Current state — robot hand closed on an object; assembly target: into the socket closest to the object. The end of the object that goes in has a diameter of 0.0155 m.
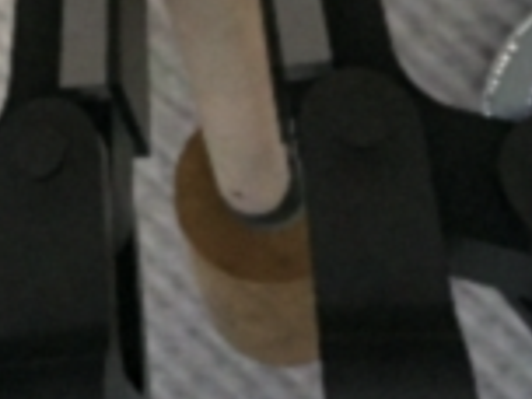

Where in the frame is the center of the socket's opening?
(266, 184)
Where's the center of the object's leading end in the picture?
(253, 179)
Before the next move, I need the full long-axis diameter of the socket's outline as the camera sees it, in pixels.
79 px
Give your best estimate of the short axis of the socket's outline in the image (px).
77 px
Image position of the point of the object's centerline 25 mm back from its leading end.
(243, 134)
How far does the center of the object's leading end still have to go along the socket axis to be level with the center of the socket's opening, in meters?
0.003 m
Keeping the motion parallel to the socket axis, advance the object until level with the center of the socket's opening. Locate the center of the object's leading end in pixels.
(255, 186)
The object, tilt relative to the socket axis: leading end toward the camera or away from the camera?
Away
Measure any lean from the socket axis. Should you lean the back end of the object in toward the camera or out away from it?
away
